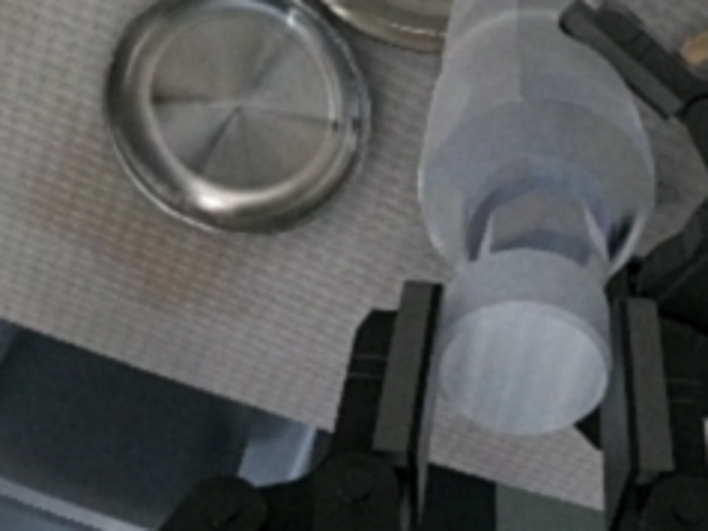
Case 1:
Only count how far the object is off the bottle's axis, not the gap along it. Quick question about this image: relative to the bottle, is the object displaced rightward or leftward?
It's displaced leftward.

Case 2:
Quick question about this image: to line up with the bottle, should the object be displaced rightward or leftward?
It should be displaced rightward.

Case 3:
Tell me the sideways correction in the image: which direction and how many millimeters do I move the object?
Right, 4.3 mm

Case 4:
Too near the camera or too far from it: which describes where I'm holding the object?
Too far from it.

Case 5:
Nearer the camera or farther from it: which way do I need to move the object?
Nearer the camera.

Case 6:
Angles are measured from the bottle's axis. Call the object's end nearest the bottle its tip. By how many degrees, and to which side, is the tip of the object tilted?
3.5° to the right

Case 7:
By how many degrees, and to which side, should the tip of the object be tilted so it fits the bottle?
3.5° to the left
